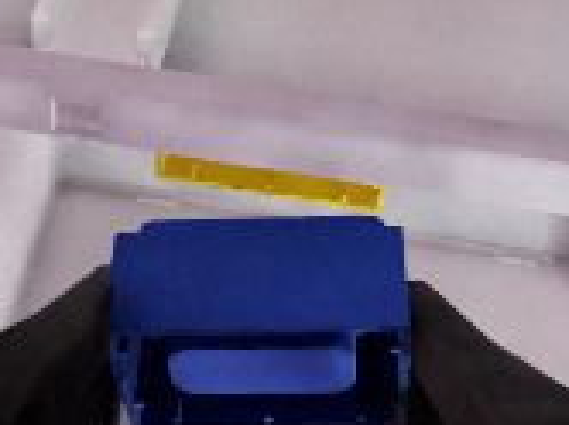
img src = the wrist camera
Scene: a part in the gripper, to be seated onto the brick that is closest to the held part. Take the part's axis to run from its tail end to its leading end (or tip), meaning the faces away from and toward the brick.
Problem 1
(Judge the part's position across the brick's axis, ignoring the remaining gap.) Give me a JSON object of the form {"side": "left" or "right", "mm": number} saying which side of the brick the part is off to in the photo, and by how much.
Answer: {"side": "right", "mm": 1.6}

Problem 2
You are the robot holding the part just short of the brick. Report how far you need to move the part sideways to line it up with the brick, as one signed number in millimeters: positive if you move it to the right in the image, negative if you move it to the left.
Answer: -1.6 mm

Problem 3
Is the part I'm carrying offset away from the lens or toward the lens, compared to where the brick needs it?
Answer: It's offset toward the lens.

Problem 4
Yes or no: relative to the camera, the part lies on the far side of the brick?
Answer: No

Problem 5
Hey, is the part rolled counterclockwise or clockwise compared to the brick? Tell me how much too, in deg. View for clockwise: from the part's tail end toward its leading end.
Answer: 10° counterclockwise

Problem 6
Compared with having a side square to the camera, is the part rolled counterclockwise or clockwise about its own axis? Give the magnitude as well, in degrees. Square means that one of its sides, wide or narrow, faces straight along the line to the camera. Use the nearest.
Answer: 6° counterclockwise

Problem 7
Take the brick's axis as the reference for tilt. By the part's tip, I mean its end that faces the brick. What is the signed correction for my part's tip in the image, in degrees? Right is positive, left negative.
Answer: 5°

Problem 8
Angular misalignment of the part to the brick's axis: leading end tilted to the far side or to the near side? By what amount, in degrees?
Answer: 1° to the near side
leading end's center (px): (266, 262)
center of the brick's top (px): (275, 145)
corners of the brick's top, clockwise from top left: (158, 67), (410, 108), (380, 214), (153, 178)
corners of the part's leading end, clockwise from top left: (135, 219), (386, 212), (386, 302), (159, 306)
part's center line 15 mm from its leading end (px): (263, 335)
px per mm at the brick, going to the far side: 3.4
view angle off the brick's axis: 47°
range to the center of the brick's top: 21.7 cm
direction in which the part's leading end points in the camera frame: [0.03, -0.70, 0.71]
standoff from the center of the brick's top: 30.0 mm
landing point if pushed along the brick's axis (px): (284, 140)
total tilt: 5°
